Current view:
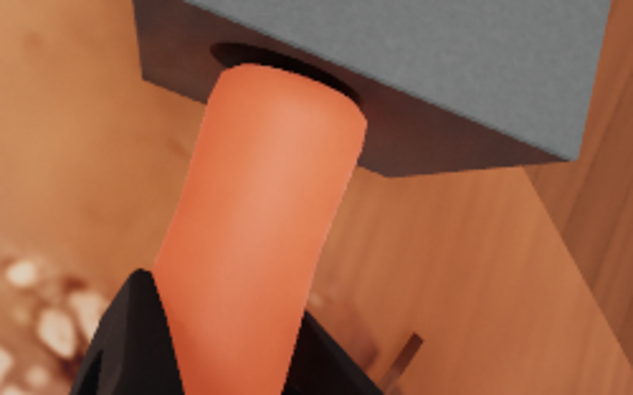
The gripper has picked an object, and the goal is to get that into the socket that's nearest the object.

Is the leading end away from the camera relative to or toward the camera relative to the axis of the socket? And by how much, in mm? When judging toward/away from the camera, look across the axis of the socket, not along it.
Unclear from this view: somewhere between 1.0 mm toward and 9.0 mm away. I'd look again from closer, or from another side.
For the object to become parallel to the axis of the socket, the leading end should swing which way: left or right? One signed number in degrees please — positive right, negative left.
1
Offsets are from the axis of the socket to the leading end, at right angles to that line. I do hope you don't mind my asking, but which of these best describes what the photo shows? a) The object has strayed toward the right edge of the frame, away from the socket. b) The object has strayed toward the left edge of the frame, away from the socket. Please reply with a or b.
a
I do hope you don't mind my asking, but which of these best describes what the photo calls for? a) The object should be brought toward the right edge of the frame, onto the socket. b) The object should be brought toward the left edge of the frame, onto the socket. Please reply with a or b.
b
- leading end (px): [296, 90]
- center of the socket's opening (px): [285, 78]
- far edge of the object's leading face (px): [290, 104]
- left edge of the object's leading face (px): [227, 66]
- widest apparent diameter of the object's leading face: 145 px
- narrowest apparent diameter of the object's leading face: 32 px
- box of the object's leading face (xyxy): [227, 61, 366, 117]
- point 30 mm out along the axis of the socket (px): [233, 215]
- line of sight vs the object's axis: 77°
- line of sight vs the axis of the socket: 76°
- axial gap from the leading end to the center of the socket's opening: 1.4 mm
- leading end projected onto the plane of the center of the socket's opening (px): [298, 84]
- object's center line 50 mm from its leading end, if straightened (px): [207, 331]
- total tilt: 1°
